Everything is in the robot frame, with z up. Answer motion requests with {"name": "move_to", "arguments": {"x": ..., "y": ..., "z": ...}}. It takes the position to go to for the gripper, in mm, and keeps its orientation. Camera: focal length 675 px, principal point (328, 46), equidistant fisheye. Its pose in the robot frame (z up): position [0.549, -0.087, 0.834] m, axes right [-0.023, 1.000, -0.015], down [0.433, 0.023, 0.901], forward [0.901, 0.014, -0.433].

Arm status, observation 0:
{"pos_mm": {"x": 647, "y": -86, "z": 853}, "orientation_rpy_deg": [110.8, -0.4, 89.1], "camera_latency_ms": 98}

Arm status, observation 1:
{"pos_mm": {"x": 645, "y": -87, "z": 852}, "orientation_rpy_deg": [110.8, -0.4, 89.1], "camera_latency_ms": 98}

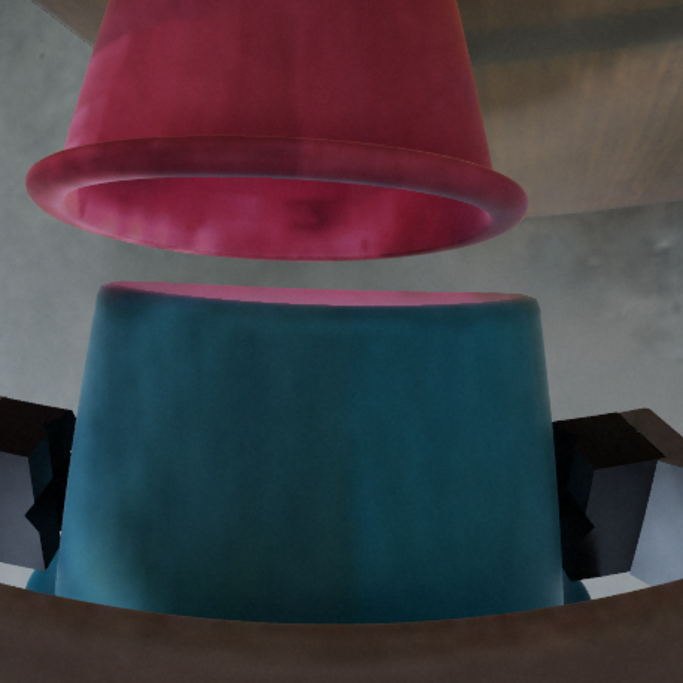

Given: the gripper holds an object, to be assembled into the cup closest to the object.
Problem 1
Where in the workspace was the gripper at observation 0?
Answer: {"x": 647, "y": -86, "z": 853}
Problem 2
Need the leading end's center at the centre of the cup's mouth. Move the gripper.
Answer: {"name": "move_to", "arguments": {"x": 651, "y": -93, "z": 843}}
